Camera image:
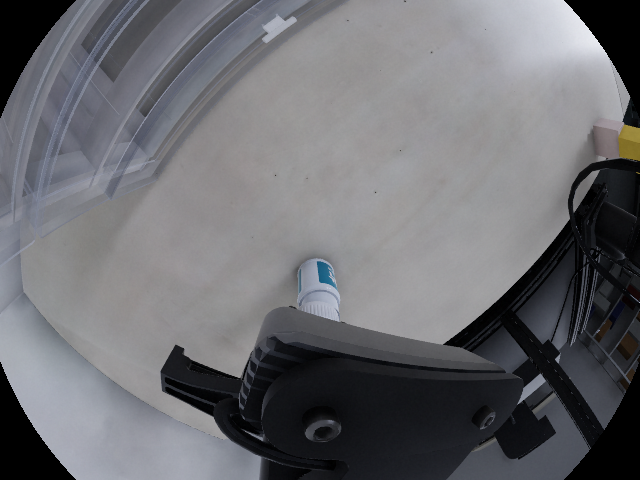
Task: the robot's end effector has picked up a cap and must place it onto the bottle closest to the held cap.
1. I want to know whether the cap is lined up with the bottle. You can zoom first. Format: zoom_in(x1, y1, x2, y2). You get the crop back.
zoom_in(270, 270, 370, 370)
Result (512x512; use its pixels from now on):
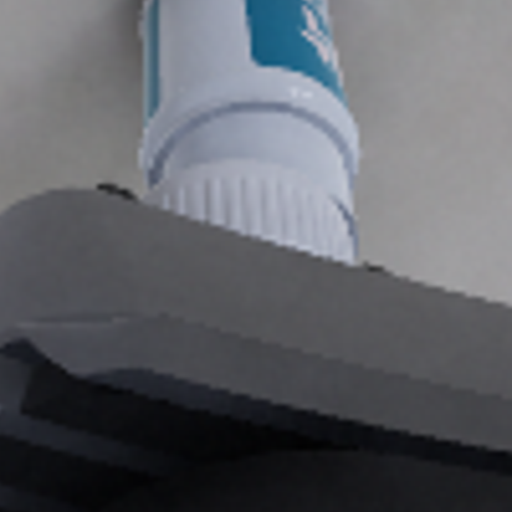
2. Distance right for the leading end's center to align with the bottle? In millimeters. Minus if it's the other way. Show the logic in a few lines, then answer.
Leading end at (233, 249), bottle at (261, 250)
Gap along the axis ≈ 1.4 mm
Pushed straight on, it lands at (233, 242)
Its miss has a component of 26.7 px left
Scale that way ≈ 6.4 px/mm
Offset = 26.7 / 6.4 = 4.2 mm
So: 4.2
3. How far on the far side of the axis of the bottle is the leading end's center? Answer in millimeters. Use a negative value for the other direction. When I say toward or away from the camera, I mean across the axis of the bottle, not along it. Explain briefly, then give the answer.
Leading end at (233, 249), bottle at (261, 250)
Gap along the axis ≈ 1.4 mm
Pushed straight on, it lands at (233, 242)
Its miss has a component of 10.1 px to the near side
Scale that way ≈ 4.54 px/mm
Offset = 10.1 / 4.54 = 2.2 mm
So: -2.2
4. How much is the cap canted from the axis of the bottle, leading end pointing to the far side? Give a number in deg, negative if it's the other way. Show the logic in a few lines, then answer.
If it were straight, the cap would be seen about 44° from end-on
It's seen about 41° from end-on
Its rear end leans 44 - 41 = 3° to the near side, so its leading end points to the far side
So: 3
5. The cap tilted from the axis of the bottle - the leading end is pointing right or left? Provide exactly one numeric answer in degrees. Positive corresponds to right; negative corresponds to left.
0
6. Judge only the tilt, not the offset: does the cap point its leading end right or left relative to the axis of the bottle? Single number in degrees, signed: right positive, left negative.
0
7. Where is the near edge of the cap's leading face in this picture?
(223, 158)
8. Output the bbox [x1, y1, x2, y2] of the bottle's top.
[162, 176, 359, 315]
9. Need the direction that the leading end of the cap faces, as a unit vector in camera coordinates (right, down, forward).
[-0.07, -0.37, 0.93]
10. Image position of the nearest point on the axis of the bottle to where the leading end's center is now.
(261, 256)
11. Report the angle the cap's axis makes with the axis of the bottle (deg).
3
